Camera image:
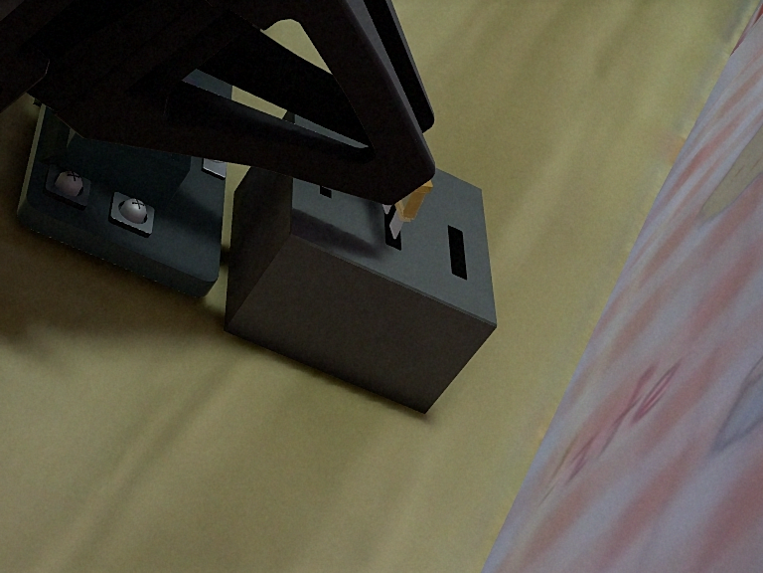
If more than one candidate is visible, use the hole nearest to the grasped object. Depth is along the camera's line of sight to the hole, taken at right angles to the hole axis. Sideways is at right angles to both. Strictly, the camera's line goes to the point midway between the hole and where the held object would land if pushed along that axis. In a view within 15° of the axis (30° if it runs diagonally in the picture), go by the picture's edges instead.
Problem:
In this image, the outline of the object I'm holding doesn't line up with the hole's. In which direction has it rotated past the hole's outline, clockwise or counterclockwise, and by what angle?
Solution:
Counterclockwise, 11°.

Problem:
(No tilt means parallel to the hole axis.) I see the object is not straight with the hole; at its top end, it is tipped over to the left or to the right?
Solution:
It is tipped to the left.

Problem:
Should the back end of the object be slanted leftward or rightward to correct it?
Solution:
It should be slanted rightward.

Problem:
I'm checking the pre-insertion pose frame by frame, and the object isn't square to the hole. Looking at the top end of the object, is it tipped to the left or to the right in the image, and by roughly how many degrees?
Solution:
To the left, about 10°

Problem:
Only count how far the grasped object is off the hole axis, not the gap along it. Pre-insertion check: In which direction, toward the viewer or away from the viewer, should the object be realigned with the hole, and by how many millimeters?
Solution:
Away from the viewer, 2.9 mm

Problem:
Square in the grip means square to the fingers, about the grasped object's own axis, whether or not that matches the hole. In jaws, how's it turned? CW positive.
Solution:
-13°

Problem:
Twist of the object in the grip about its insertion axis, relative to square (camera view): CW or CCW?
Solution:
CCW

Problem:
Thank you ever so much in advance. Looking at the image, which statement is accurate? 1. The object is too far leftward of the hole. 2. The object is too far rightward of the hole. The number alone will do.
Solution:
1

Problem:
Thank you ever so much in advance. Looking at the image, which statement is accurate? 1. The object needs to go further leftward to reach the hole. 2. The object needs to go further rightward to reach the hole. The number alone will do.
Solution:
2
